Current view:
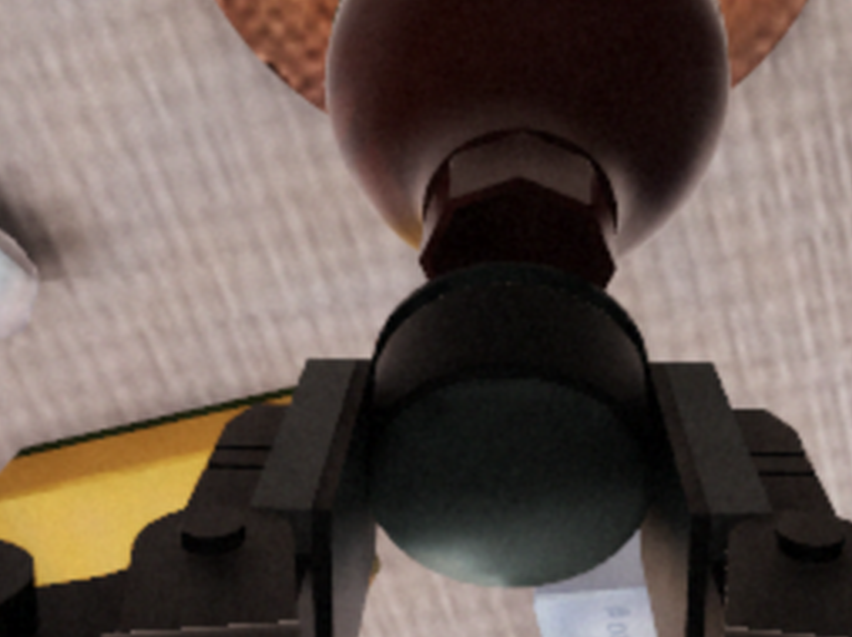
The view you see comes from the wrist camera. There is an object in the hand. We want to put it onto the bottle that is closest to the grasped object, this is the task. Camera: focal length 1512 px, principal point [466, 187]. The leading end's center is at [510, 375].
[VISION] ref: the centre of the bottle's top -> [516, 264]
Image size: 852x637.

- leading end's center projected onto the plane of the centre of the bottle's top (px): [515, 266]
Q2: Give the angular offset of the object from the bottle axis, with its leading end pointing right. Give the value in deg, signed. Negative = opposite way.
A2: -1
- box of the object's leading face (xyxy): [372, 261, 649, 478]
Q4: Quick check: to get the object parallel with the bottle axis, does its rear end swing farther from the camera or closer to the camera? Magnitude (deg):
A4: closer, 5°
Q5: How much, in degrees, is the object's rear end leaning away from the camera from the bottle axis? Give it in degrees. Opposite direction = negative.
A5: 5
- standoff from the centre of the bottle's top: 23.5 mm
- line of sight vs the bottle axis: 30°
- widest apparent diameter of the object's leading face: 277 px
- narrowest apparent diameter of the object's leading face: 217 px
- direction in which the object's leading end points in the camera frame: [0.03, -0.53, 0.85]
